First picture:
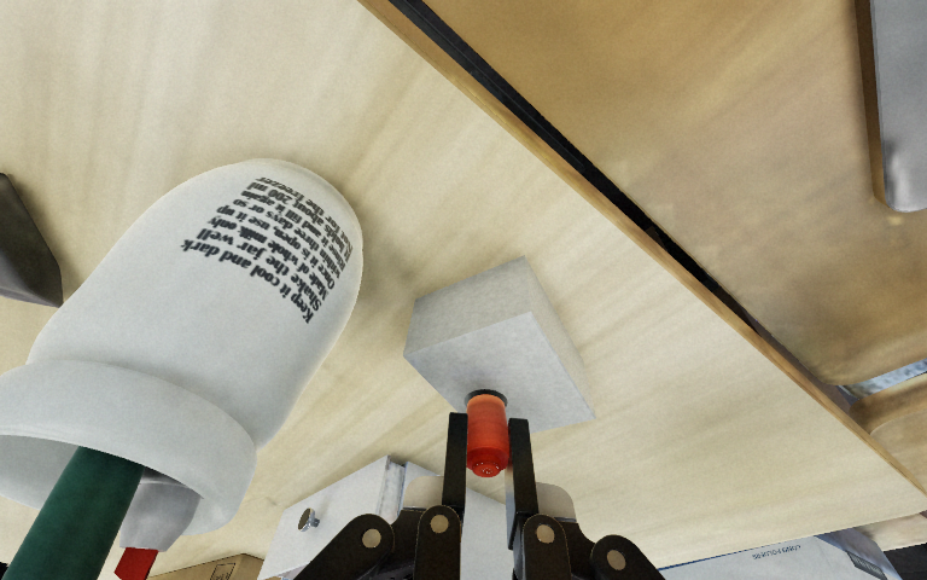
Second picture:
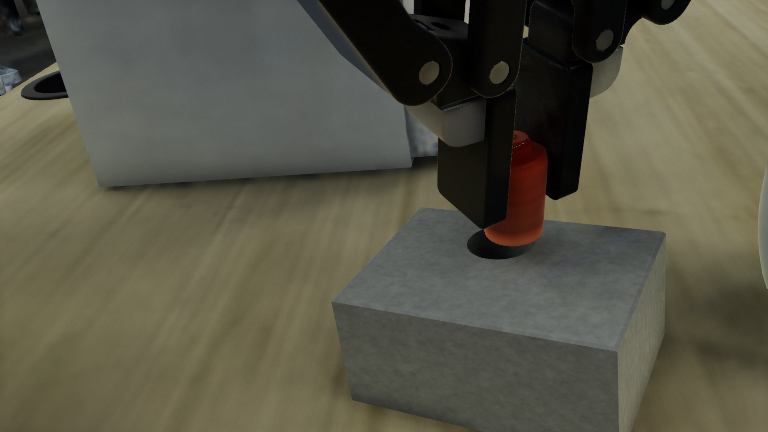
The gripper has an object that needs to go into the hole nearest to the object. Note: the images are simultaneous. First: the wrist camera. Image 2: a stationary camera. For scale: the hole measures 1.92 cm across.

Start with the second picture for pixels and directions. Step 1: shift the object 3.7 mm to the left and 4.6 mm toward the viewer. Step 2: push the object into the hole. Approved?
Not yet. That move goes the wrong way. Swing the object's tail end 4° away from the viewer, pivoting on its leading end. Shift the object 3.7 mm to the left and 4.6 mm away from the viewer. Then slide it straight in.
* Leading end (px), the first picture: (485, 405)
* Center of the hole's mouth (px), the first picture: (485, 402)
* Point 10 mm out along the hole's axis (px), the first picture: (485, 423)
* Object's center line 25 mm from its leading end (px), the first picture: (486, 463)
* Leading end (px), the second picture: (513, 231)
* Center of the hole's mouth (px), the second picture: (501, 241)
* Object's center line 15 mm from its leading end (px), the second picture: (511, 182)
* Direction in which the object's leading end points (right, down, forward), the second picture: [0.12, 0.85, 0.50]
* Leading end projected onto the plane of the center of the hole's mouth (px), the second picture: (515, 248)
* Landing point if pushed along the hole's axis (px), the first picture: (485, 394)
